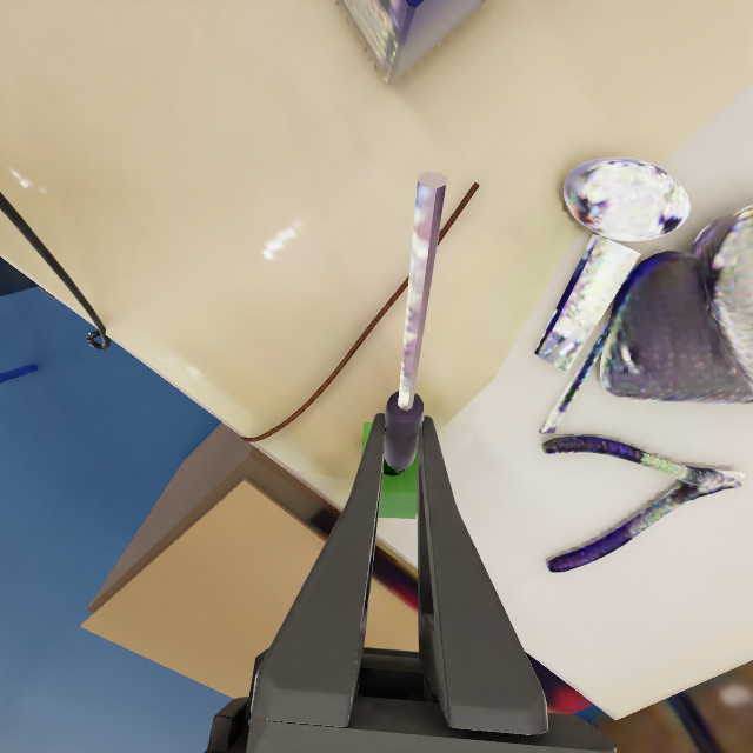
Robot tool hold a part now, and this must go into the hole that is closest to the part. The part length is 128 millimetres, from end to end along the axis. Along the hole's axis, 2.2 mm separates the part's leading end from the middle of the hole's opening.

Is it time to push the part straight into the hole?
Not yet. Swing the part's back end 5.2° farther from the camera, pivoting on its leading end. Move the part 3.0 mm left. Then guide it straight in.

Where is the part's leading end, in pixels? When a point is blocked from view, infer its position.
[399, 458]

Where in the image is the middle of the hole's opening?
[392, 460]

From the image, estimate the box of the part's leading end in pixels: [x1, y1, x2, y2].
[385, 445, 412, 471]

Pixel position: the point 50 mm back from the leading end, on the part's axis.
[404, 408]

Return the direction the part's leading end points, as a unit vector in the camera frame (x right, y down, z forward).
[0.01, 0.51, 0.86]

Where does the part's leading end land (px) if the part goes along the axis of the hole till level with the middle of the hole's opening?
[398, 460]
